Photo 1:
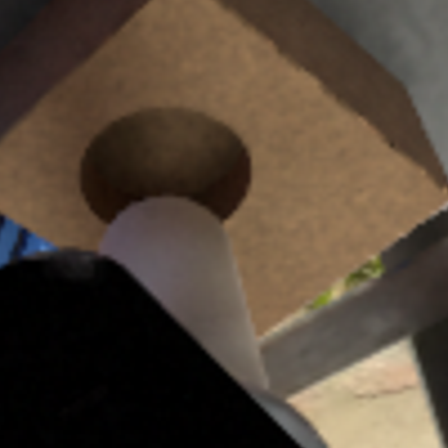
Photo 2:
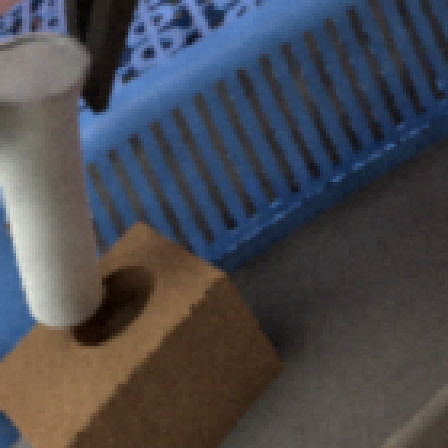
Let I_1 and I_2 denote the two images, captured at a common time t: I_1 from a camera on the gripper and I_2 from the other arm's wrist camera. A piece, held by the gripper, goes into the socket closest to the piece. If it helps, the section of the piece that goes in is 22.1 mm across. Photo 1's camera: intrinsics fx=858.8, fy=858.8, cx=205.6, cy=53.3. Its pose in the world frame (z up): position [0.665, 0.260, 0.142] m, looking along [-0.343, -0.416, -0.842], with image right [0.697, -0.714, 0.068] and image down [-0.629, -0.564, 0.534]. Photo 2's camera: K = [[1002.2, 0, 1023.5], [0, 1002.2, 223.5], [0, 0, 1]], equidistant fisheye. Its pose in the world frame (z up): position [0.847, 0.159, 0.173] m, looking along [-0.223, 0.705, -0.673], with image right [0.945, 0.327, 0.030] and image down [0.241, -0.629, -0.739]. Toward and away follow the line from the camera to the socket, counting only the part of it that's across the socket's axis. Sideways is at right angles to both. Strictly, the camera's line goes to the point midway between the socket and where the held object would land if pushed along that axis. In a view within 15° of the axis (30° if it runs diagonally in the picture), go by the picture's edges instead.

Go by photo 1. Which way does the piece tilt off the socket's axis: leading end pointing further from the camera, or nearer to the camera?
further
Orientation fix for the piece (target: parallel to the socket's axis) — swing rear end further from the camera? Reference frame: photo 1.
yes
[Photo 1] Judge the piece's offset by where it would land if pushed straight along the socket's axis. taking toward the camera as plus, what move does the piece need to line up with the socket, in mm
+12.5 mm
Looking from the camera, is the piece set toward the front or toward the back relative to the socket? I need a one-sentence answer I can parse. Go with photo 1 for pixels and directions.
It is set toward the back.
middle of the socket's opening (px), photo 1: (165, 177)
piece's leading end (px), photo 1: (165, 259)
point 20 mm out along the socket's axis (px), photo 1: (170, 269)
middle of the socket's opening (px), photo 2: (112, 304)
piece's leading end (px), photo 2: (66, 298)
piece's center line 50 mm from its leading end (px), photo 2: (36, 129)
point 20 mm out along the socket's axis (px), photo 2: (73, 245)
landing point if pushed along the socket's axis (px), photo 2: (78, 315)
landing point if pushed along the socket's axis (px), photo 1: (164, 233)
